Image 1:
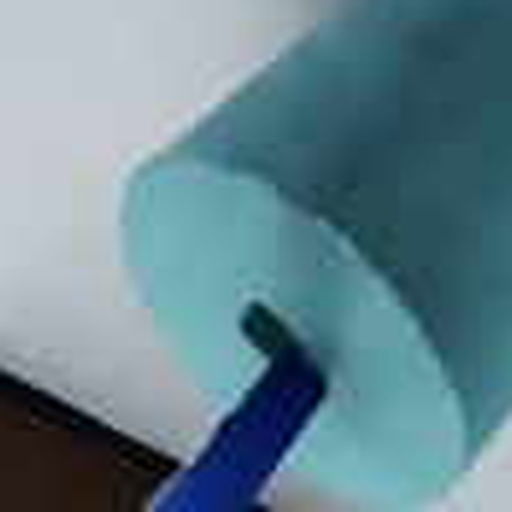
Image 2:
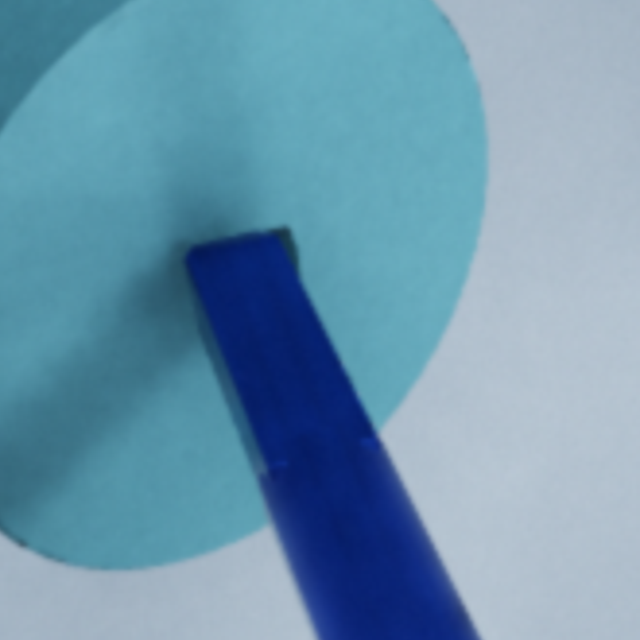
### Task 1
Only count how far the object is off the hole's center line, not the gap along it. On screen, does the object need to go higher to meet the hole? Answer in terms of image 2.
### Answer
No

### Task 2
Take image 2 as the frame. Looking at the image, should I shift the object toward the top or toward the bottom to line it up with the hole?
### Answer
Shift it toward the bottom of the image.

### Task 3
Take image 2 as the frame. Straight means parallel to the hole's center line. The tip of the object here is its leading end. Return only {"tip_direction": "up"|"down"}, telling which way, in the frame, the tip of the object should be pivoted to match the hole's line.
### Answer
{"tip_direction": "down"}

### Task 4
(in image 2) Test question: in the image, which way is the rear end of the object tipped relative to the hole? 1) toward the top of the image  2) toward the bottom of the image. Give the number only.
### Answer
2

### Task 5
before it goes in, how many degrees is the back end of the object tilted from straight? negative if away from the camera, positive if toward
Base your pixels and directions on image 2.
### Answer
+17°

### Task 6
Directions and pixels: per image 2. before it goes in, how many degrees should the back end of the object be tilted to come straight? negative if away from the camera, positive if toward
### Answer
-17°

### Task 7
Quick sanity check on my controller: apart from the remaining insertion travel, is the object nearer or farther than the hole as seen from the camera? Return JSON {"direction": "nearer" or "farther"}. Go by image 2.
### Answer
{"direction": "nearer"}

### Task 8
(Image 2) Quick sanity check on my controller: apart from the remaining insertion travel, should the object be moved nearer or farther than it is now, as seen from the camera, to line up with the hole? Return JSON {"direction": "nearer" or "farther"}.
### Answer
{"direction": "farther"}

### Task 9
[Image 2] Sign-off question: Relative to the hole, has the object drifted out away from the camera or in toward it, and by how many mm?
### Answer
In toward the camera, 6.6 mm
